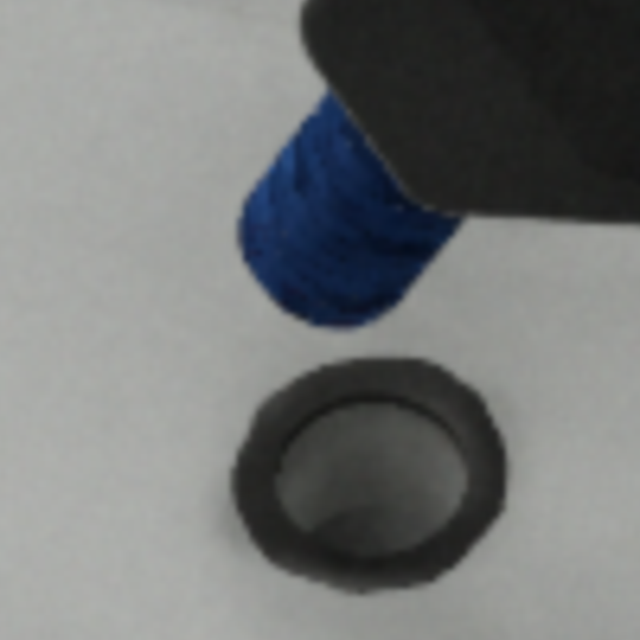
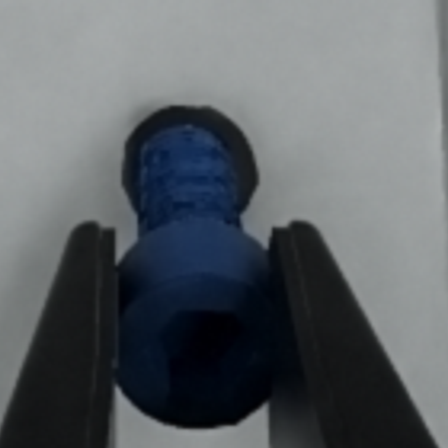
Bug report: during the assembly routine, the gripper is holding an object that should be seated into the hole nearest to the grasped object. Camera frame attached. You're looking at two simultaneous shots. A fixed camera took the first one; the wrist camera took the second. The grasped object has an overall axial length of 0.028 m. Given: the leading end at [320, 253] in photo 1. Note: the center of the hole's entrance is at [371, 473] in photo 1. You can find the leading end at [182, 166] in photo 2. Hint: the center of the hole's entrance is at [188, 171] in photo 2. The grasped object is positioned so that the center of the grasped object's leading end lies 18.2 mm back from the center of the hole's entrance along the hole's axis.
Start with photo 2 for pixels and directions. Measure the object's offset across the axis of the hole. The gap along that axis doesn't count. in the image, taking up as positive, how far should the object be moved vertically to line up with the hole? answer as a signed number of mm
-1.8 mm
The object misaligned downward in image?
No
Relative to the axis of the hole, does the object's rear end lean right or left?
Right
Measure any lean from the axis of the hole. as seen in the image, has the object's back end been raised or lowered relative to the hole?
it's been lowered.
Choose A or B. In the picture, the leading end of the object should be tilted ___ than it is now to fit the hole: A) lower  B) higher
A
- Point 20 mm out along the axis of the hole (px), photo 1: [360, 234]
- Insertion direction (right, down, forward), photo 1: [0.02, 0.48, 0.87]
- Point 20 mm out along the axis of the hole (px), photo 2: [186, 189]
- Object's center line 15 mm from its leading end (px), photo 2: [187, 252]
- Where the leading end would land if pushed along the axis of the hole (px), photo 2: [185, 152]
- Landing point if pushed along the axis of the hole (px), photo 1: [333, 470]
